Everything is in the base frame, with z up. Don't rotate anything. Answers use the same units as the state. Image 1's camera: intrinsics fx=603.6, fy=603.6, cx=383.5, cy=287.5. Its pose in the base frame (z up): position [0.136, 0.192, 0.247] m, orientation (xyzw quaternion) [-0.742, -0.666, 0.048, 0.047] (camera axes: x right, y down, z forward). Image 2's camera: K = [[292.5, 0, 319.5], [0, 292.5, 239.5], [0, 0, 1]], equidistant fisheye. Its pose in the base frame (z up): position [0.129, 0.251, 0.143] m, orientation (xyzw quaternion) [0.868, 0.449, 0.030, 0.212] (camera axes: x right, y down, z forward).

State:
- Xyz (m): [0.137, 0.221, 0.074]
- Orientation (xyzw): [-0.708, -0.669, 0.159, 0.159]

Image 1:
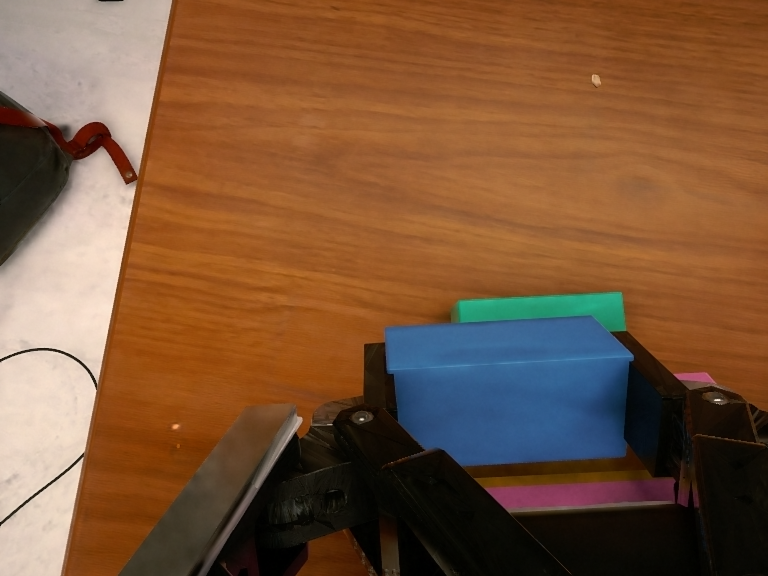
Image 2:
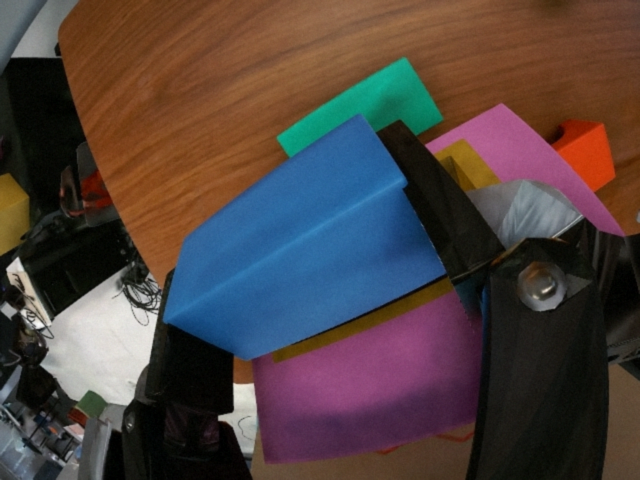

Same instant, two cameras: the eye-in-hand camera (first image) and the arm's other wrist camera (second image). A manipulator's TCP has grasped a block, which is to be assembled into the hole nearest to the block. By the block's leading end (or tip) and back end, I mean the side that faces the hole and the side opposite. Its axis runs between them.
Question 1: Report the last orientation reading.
[-0.708, -0.669, 0.159, 0.159]
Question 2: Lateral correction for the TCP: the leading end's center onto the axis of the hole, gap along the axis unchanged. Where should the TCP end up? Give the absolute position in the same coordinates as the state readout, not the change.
[0.135, 0.236, 0.070]
